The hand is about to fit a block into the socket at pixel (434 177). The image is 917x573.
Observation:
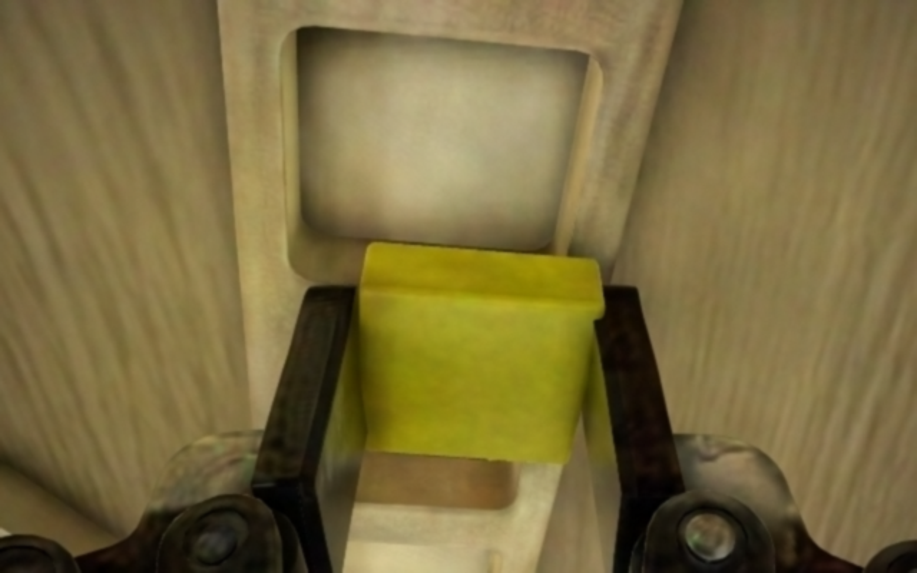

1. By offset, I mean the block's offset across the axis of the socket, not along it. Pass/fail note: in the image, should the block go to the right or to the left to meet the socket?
To the left
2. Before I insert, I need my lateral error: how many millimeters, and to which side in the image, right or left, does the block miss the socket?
6 mm, right
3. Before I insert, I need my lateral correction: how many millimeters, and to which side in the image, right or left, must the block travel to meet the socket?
6 mm, left
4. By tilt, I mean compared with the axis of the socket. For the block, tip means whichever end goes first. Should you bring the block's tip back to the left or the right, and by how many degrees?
The left, 2°
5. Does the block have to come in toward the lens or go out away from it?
in
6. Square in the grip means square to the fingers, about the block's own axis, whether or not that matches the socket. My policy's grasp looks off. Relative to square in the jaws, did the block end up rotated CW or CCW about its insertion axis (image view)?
CW
